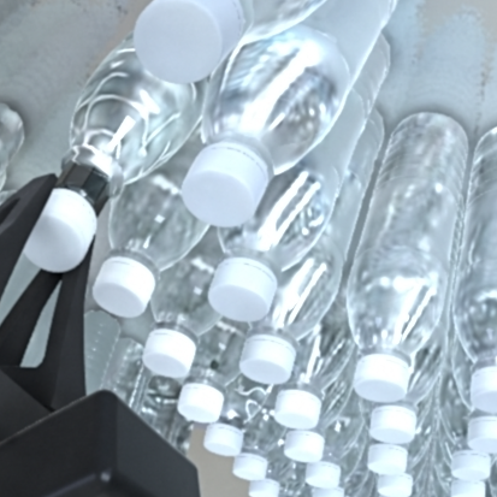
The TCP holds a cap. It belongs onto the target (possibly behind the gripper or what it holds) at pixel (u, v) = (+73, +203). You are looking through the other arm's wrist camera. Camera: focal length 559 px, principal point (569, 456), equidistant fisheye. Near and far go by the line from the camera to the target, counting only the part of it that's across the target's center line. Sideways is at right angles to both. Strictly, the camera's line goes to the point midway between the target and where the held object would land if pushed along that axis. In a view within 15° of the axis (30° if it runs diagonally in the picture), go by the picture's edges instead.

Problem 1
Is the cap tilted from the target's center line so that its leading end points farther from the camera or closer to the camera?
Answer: farther
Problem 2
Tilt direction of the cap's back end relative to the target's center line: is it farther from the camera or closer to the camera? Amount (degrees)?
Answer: closer, 12°
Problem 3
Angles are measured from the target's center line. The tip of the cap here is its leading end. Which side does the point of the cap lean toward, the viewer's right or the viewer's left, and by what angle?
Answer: The viewer's left, 2°
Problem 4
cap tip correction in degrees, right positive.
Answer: 2
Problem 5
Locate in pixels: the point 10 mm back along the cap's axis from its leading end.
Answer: (54, 236)
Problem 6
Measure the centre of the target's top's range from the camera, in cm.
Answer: 23.9 cm
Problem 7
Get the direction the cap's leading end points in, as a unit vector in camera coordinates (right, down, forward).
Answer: [-0.21, -0.89, 0.41]
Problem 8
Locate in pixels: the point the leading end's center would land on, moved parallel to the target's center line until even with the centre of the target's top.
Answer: (71, 205)
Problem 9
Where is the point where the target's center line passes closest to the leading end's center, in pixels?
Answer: (66, 216)
